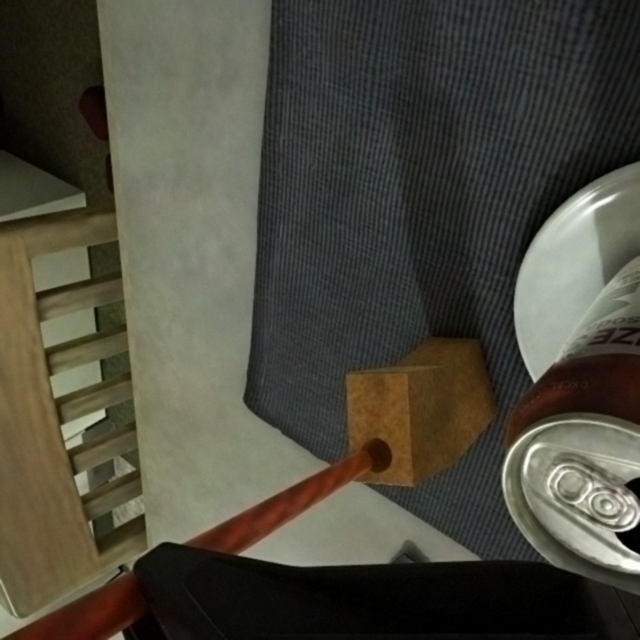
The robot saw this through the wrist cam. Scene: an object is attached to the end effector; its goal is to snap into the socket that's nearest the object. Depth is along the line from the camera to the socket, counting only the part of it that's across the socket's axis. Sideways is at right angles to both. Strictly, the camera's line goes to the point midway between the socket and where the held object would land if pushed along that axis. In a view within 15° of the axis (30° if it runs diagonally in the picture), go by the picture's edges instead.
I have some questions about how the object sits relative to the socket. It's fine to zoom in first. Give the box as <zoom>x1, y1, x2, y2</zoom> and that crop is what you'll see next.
<zoom>320, 410, 420, 510</zoom>
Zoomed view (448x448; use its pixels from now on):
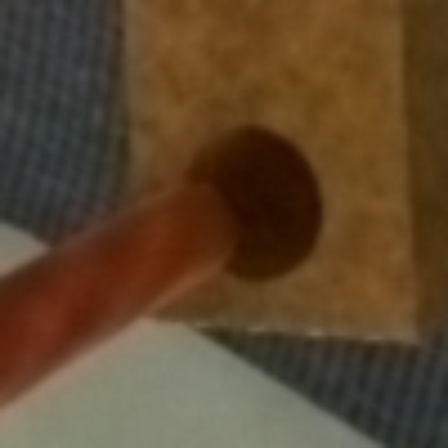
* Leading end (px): (192, 228)
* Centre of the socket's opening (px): (251, 203)
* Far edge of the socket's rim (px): (188, 228)
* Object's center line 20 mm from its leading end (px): (122, 269)
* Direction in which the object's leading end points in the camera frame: [0.35, 0.04, 0.94]
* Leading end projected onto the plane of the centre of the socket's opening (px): (231, 213)
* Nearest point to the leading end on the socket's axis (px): (213, 218)
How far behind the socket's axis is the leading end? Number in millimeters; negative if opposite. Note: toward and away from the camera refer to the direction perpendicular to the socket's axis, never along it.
+2.3
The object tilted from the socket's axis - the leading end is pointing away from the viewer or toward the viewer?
Away
